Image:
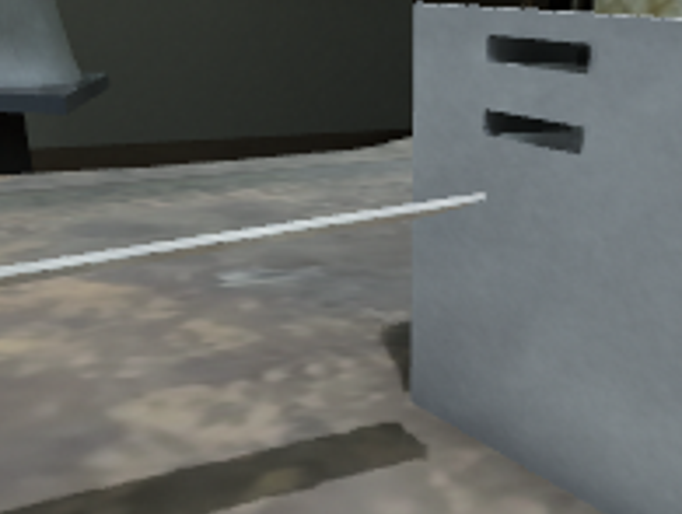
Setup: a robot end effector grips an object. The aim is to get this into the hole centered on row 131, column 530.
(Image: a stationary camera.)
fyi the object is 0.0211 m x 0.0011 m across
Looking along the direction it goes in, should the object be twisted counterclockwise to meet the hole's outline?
No.

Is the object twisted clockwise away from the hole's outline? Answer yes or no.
No

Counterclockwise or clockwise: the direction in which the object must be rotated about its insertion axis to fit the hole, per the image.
clockwise

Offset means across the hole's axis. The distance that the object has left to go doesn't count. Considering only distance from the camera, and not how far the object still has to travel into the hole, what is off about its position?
It is too close to the camera

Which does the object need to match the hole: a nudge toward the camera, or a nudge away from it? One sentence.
It needs a nudge away from the camera.

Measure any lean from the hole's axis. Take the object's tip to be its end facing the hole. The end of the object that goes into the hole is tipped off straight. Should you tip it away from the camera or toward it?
away

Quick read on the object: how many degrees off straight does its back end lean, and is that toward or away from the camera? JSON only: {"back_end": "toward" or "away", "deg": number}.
{"back_end": "away", "deg": 10.9}

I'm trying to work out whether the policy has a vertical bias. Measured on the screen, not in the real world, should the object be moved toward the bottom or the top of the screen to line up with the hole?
Top

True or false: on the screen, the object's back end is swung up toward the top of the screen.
False

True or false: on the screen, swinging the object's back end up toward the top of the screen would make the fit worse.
False
